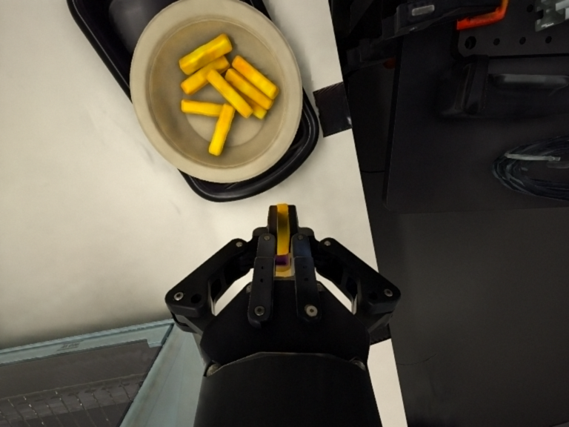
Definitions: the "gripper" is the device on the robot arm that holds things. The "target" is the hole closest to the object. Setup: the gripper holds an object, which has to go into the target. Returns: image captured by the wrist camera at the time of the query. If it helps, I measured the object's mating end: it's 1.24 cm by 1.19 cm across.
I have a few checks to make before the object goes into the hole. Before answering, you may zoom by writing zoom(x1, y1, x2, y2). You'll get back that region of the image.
zoom(230, 200, 330, 300)
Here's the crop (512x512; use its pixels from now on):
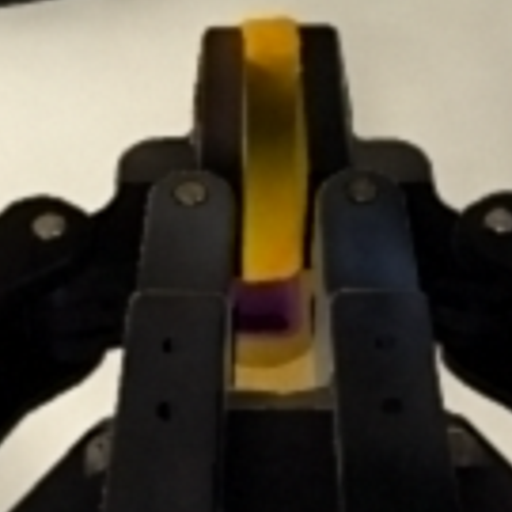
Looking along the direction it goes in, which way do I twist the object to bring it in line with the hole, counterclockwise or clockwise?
Twist it 7° clockwise.
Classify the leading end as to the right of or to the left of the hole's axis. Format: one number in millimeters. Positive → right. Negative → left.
0.8
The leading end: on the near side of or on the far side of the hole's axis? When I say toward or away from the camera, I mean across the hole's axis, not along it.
Near side
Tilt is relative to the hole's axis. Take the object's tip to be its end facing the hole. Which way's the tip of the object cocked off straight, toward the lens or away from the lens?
Toward
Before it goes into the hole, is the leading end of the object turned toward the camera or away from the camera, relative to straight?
toward
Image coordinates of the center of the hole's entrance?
[259, 301]
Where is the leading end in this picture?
[264, 263]
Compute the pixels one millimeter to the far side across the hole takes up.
4.4
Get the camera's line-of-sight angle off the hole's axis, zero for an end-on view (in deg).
27 degrees
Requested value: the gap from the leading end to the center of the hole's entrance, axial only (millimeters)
25.7 mm
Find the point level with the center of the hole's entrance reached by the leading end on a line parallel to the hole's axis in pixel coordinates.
[261, 324]
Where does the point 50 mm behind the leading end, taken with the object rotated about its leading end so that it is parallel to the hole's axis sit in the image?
[271, 106]
